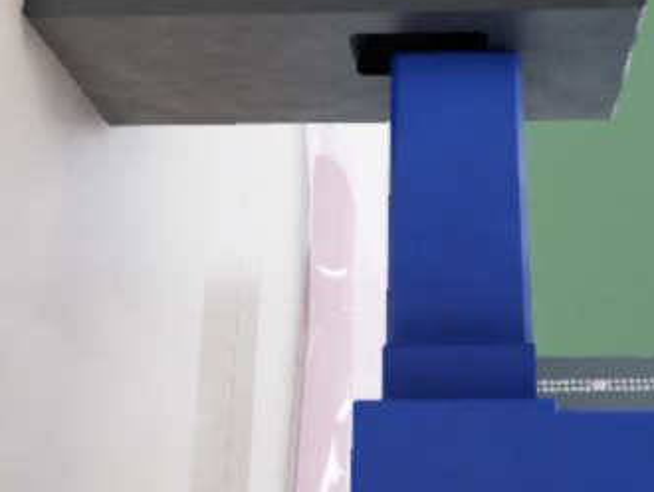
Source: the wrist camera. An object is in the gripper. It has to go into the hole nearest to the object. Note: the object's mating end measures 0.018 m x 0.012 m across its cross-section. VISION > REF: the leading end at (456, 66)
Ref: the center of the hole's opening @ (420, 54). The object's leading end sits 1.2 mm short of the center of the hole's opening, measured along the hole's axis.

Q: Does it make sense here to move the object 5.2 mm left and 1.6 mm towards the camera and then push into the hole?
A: Yes. It's already straight, so go ahead.

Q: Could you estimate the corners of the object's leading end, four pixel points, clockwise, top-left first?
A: (391, 48), (521, 46), (518, 83), (396, 85)

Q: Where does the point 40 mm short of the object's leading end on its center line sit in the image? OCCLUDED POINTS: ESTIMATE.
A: (459, 351)

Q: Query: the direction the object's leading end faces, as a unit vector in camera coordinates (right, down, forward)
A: [0.00, -0.89, 0.46]

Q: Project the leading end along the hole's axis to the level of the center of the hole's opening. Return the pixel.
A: (456, 59)

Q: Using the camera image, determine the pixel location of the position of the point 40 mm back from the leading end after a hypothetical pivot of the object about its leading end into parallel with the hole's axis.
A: (459, 351)
